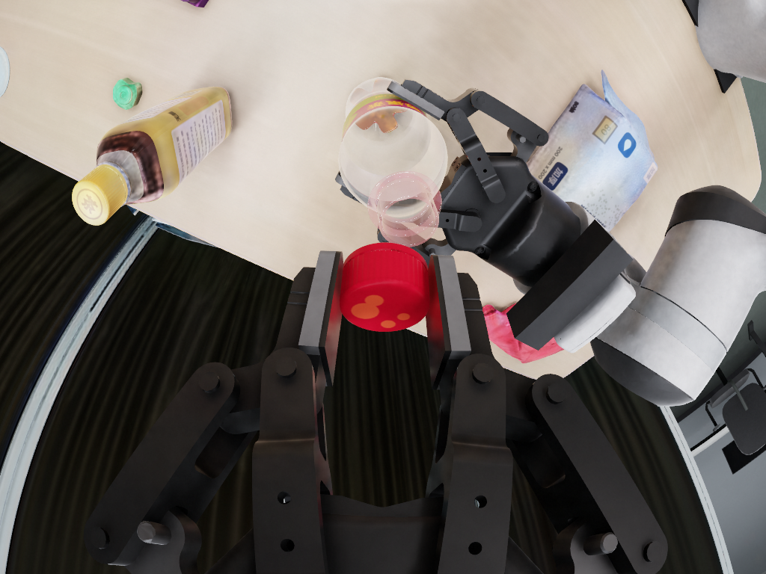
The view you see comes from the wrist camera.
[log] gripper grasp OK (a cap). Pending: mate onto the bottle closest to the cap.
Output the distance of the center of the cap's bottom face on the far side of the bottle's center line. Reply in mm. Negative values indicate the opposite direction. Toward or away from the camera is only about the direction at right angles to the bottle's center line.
0.4

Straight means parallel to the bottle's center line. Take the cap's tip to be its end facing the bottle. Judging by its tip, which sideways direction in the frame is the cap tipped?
Right

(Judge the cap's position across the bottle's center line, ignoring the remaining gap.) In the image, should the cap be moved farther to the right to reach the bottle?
Yes

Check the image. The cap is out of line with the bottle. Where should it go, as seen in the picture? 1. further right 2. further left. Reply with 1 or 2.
1

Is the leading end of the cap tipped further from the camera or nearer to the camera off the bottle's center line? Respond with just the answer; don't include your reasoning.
Nearer

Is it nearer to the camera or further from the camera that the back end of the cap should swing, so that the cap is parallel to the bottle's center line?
Nearer

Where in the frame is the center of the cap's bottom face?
(385, 272)

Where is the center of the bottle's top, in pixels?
(409, 222)

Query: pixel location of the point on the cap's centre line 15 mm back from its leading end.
(384, 308)

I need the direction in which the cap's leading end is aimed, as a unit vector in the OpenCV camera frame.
[0.01, -0.79, 0.62]

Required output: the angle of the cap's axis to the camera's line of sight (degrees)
50°

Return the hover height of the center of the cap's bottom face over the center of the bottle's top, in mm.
27.6 mm

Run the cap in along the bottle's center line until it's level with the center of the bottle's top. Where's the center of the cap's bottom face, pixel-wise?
(379, 229)
